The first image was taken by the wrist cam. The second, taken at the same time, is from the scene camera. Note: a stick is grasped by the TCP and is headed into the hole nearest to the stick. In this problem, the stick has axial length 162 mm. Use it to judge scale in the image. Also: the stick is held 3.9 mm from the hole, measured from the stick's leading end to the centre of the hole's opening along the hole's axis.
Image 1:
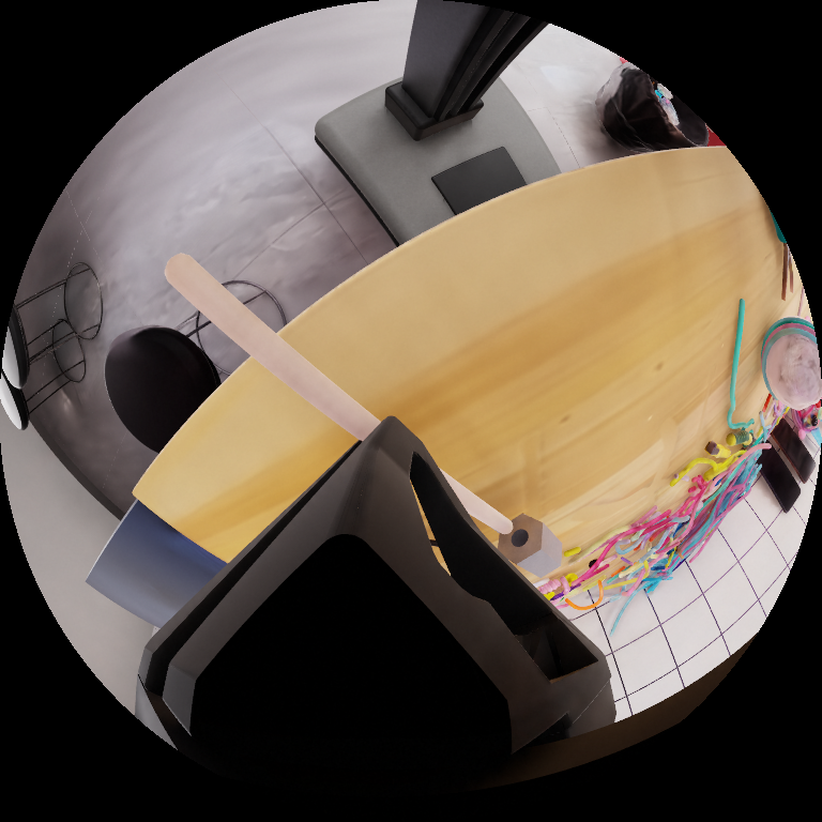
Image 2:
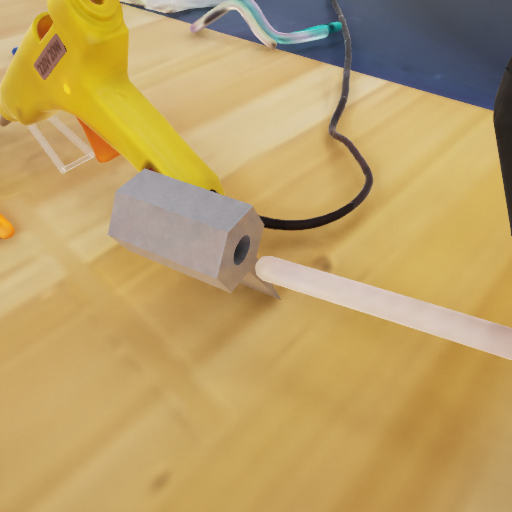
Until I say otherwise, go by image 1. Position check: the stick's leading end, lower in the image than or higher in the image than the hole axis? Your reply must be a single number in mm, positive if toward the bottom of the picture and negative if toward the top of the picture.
-5.7

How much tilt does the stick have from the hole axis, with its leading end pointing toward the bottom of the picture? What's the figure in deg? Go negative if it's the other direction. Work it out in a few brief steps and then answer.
Leading end at [508, 528]
50 mm back along its center line: [456, 492]
If it were straight, that would be at [454, 485]
The difference has a component of 8.0 px toward the bottom of the picture
At about 2.14 px/mm, that's 8.0 / 2.14 = 3.7 mm
Its back end leans asin(3.7 / 50) = 4° that way, so its leading end points toward the top of the picture
Final answer: -4

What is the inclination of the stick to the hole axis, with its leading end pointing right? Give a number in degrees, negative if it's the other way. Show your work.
Leading end at [508, 528]
50 mm back along its center line: [456, 492]
If it were straight, that would be at [454, 485]
The difference has a component of 1.1 px right
At about 2.47 px/mm, that's 1.1 / 2.47 = 0.4 mm
Its back end leans asin(0.4 / 50) = 0° that way
Final answer: 0

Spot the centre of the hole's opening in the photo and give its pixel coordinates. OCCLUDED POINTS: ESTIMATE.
[519, 537]

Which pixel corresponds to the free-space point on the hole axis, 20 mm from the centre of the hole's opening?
[503, 525]

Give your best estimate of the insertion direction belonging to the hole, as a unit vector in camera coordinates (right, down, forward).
[0.64, 0.61, 0.47]

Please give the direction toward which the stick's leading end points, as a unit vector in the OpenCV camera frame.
[0.63, 0.57, 0.53]

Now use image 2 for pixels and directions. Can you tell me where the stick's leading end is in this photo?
[257, 265]

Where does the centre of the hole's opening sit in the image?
[241, 250]

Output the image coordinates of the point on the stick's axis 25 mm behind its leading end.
[333, 289]

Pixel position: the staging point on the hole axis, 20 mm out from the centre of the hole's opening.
[302, 273]

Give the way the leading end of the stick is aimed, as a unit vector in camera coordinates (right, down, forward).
[-0.87, -0.27, 0.42]

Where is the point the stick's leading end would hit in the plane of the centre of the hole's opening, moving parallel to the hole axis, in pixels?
[246, 260]

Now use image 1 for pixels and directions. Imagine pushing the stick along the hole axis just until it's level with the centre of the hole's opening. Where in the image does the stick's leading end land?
[511, 530]
